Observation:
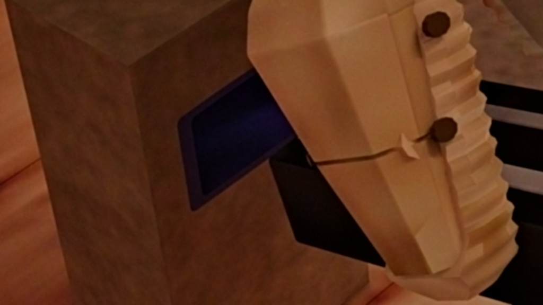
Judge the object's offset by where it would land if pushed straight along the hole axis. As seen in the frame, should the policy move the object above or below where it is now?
Below
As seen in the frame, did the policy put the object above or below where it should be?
Above
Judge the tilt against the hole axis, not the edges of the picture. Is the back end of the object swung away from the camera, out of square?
No
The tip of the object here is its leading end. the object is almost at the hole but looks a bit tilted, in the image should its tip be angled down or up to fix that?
its tip should be angled up.
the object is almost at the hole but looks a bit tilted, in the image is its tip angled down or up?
its tip is angled down.
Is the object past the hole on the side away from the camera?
No
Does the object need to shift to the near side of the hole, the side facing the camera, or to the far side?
far
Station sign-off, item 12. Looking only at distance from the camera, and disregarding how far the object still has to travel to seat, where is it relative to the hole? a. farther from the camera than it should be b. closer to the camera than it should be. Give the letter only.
b
